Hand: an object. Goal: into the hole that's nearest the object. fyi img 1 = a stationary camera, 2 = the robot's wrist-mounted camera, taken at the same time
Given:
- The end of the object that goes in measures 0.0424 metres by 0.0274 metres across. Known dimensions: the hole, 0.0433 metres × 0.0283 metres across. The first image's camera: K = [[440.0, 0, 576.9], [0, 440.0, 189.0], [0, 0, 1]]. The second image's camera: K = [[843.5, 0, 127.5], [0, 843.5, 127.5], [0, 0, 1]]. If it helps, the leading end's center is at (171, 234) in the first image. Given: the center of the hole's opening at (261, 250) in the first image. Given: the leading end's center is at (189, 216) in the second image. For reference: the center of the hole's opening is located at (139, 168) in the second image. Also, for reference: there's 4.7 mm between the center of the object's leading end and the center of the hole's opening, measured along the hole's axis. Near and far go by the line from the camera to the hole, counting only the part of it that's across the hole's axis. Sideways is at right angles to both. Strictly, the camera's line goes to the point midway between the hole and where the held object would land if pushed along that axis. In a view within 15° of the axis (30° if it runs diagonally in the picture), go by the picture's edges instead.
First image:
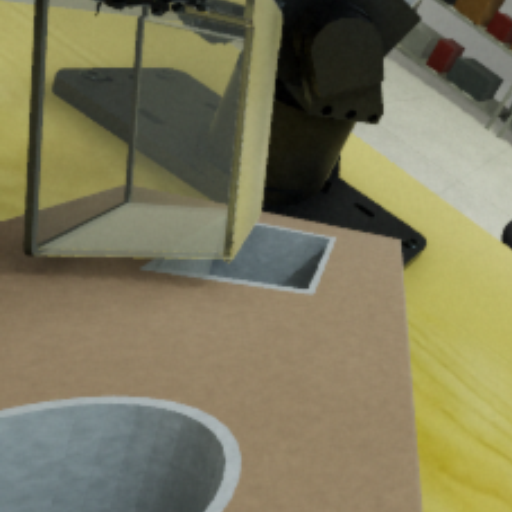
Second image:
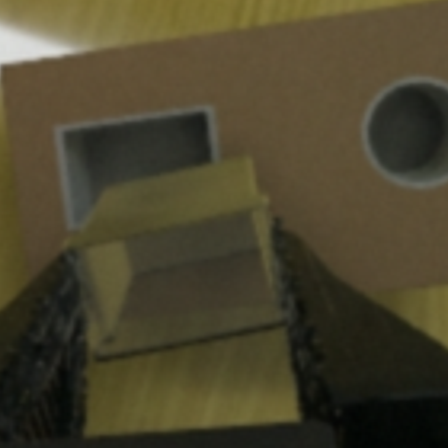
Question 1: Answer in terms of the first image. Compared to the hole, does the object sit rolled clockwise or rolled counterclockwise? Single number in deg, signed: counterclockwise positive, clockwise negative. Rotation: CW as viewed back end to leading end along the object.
6

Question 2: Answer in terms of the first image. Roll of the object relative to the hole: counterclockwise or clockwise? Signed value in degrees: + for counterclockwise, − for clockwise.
6

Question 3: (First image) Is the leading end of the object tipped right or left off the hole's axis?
right

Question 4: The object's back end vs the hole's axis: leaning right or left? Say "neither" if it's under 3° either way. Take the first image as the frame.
left

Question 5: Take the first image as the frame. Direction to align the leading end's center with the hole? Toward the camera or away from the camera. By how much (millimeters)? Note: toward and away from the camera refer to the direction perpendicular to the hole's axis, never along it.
10 mm away

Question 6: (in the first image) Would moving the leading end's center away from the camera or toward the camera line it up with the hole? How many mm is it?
10 mm away

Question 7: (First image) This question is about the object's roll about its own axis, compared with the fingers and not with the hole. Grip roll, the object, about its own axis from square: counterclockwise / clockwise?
counterclockwise

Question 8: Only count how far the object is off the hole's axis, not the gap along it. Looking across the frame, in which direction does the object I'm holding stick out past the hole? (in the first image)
To the left.
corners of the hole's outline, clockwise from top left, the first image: (152, 267), (224, 218), (330, 238), (308, 289)
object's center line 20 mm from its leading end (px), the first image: (179, 144)
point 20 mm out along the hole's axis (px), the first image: (281, 177)
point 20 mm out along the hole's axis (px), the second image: (130, 174)
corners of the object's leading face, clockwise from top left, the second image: (107, 186), (249, 154), (272, 246), (131, 275)
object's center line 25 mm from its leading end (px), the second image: (185, 242)
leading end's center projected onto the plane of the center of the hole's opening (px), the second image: (190, 213)
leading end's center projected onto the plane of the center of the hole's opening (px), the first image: (166, 254)

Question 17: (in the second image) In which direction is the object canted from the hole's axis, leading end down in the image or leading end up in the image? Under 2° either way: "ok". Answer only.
up

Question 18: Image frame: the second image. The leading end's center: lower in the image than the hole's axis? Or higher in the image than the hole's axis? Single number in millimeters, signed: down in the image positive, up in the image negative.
13

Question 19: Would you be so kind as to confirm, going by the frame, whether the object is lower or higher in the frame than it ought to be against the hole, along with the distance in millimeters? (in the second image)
Lower, 13 mm

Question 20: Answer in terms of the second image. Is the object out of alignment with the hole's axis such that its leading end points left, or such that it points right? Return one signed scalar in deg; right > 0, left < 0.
-1
